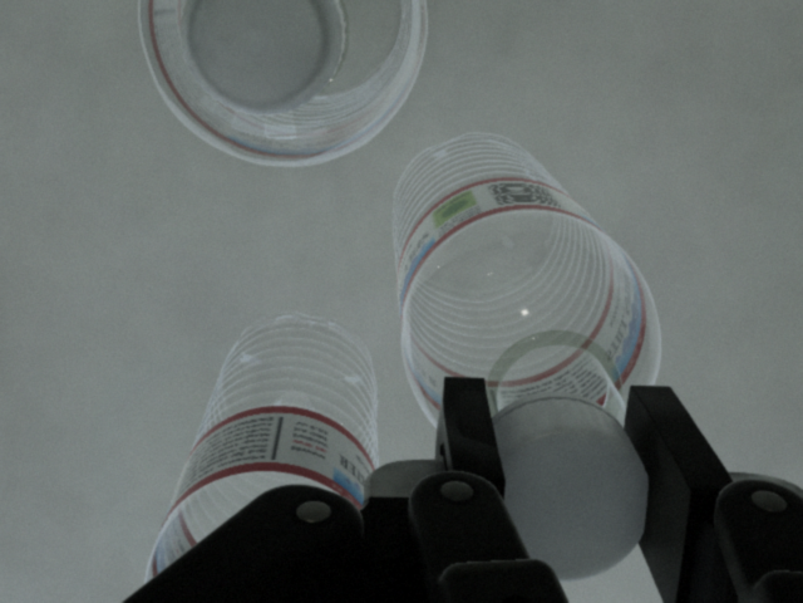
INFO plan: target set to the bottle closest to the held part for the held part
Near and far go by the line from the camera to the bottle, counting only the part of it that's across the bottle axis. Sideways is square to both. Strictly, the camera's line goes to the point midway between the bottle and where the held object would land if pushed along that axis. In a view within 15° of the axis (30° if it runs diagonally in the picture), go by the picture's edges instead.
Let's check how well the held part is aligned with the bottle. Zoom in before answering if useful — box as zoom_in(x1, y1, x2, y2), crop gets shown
zoom_in(340, 183, 760, 603)
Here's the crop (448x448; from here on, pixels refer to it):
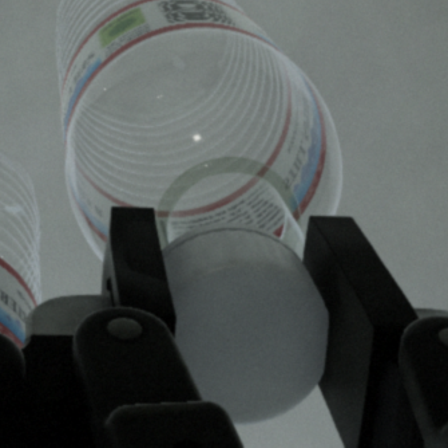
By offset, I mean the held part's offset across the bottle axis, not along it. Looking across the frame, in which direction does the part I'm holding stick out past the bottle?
To the left.
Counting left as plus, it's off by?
5.8 mm
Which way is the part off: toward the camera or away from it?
Toward the camera, 8.1 mm.
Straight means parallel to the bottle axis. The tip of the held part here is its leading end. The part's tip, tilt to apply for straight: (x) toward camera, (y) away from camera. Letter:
x
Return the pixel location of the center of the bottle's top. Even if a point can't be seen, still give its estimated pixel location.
(228, 228)
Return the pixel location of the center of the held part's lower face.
(225, 304)
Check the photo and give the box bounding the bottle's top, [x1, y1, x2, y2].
[154, 158, 300, 294]
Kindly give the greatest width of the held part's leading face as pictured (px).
175 px
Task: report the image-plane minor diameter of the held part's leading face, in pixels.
158 px
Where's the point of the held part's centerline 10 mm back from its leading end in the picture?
(236, 332)
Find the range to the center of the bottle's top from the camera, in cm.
21.1 cm
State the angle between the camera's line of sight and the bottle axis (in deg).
26.4°
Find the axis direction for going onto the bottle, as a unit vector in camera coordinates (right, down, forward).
[-0.04, -0.32, 0.95]
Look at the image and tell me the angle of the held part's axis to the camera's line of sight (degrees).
27.0°
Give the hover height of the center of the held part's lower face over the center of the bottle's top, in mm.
41.3 mm
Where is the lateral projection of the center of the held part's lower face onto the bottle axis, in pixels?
(275, 331)
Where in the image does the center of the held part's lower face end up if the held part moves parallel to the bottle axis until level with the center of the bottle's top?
(187, 205)
